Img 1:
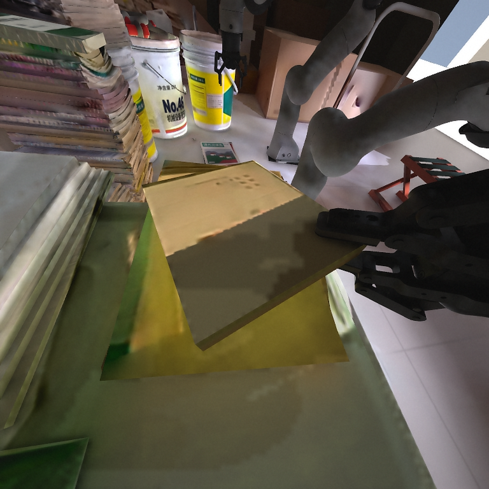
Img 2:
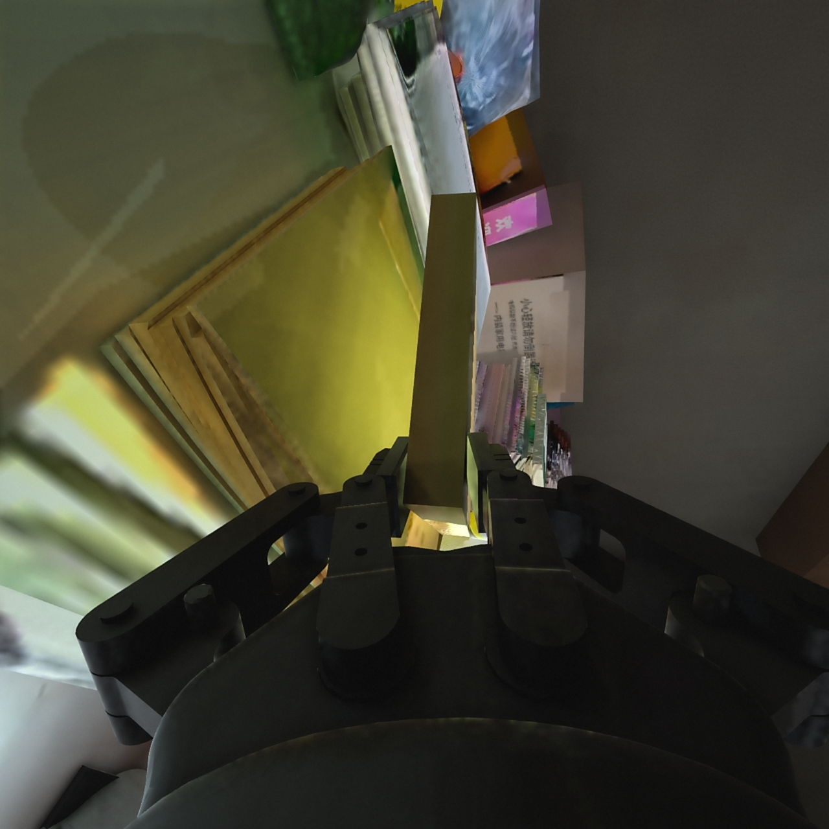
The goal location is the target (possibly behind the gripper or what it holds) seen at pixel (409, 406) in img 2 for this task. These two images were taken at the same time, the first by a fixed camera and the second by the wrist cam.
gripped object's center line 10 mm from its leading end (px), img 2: x=456, y=404

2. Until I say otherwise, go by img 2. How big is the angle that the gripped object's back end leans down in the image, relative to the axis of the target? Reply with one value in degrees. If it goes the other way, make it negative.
2

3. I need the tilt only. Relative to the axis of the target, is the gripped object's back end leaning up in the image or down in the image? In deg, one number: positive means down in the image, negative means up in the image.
2

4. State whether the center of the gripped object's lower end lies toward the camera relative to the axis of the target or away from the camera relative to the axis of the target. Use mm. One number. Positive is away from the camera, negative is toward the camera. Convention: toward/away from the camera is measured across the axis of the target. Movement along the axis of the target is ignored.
-11
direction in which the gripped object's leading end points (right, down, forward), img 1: [-0.01, 0.67, 0.75]
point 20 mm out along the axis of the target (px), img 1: x=230, y=217
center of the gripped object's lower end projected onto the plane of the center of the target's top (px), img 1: x=235, y=236

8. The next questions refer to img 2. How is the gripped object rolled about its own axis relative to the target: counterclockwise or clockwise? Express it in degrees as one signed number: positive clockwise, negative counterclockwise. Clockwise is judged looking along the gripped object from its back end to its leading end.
-25
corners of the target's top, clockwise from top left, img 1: x=164, y=159, x=282, y=169, x=349, y=360, x=85, y=393

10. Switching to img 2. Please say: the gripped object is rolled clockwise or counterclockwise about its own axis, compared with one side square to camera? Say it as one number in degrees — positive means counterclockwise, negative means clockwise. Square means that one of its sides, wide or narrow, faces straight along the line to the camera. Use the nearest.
-21
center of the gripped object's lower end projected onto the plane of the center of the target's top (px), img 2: x=402, y=403
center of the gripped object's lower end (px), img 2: x=438, y=403
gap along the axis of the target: 22 mm
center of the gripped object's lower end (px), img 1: x=238, y=223
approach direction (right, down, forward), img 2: [-0.94, 0.00, 0.35]
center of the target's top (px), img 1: x=229, y=230
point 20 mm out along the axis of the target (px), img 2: x=441, y=406

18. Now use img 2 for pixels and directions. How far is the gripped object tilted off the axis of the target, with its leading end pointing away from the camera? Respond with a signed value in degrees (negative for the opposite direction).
-11

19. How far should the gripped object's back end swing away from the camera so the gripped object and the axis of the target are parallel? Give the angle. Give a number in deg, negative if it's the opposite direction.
-11

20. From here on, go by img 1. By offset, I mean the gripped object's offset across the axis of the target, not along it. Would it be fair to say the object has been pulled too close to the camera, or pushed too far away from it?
pulled

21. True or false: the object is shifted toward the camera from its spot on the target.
True
